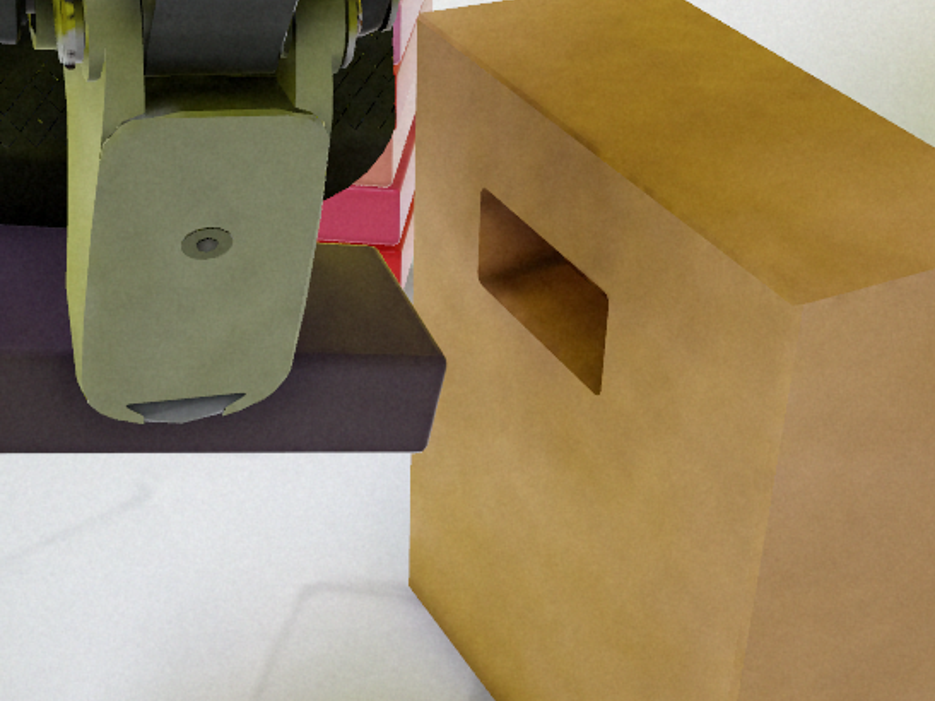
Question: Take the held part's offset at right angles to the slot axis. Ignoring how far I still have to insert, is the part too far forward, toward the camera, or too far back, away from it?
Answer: It's too far back.

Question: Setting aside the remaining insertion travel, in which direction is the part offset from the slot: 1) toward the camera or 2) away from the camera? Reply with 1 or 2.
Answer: 2

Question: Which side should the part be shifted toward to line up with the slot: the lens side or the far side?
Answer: the lens side

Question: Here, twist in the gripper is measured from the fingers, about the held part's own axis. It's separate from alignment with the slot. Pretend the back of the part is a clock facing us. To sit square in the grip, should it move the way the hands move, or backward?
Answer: It should move the way the hands move, 2°.

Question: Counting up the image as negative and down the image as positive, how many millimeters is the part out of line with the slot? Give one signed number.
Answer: +2.8 mm

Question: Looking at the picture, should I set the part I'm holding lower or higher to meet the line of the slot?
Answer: higher

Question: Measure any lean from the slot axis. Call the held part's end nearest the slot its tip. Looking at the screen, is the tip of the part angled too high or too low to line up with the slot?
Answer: Too low
